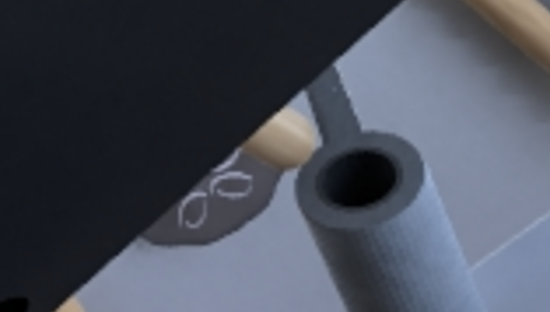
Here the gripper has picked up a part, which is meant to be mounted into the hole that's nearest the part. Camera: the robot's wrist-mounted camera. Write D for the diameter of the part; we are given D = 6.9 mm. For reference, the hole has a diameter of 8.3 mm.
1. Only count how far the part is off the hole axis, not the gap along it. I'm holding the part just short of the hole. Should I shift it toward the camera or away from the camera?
I should shift it toward the camera.
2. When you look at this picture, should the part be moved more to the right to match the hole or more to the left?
right
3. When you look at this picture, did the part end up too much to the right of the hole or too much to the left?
left
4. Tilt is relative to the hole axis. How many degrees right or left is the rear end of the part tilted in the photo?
22° left.
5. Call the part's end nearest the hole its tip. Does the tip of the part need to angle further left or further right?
Further left
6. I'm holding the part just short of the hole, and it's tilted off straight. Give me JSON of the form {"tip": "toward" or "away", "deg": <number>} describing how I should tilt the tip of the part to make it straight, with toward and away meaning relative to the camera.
{"tip": "toward", "deg": 13}
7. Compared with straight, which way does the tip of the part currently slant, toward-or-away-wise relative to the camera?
Away from the camera
